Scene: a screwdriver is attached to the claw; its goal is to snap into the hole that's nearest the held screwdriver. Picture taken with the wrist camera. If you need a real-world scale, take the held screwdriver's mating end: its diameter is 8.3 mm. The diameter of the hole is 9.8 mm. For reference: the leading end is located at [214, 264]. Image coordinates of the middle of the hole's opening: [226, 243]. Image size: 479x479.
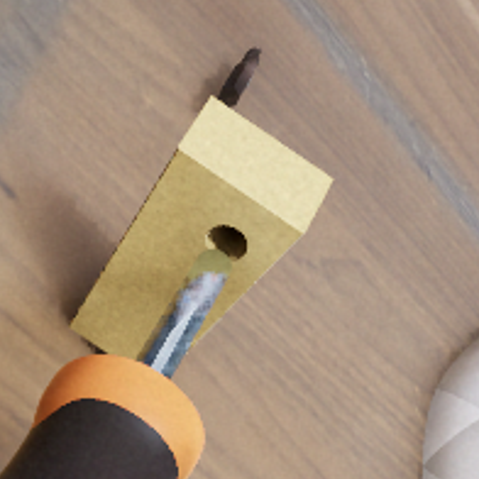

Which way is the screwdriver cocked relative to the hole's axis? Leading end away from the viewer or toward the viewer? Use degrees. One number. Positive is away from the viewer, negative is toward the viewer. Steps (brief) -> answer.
Leading end at [214, 264]
50 mm back along its center line: [124, 417]
If it were straight, that would be at [116, 432]
The difference has a component of 15.1 px toward the viewer
At about 2.63 px/mm, that's 15.1 / 2.63 = 5.7 mm
Its tail end leans asin(5.7 / 50) = 7° that way, so its leading end points away from the viewer
So: 7
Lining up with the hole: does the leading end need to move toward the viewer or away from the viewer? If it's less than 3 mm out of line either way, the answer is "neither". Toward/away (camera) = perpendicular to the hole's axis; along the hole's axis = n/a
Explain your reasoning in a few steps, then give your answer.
Leading end at [214, 264], hole at [226, 243]
Gap along the axis ≈ 5.2 mm
Pushed straight in, it lands at [223, 249]
Its miss has a component of 7.0 px away from the viewer
Scale that way ≈ 3.48 px/mm
Offset = 7.0 / 3.48 = 2.0 mm
So: neither
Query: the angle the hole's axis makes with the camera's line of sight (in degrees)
44 degrees
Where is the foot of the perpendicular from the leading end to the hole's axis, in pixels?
[217, 258]
